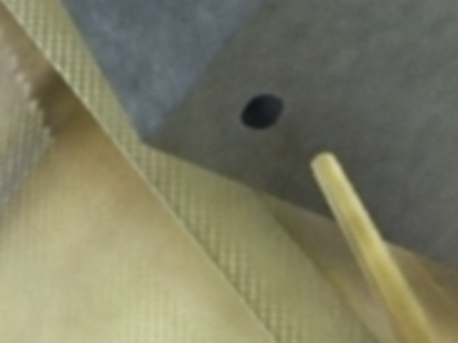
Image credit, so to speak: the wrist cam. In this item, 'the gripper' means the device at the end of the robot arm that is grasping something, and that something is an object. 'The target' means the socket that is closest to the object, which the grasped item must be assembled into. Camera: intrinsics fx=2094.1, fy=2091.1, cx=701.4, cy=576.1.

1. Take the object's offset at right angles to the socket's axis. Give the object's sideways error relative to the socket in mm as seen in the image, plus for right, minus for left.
+3.0 mm
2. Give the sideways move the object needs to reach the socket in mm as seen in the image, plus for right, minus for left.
-3.0 mm
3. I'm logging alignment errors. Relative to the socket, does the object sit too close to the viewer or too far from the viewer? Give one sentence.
It sits too far from the viewer.
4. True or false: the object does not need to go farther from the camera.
True
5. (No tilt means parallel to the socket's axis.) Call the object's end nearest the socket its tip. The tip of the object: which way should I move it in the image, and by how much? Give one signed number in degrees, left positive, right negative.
3°
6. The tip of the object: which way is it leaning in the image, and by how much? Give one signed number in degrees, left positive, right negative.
-3°
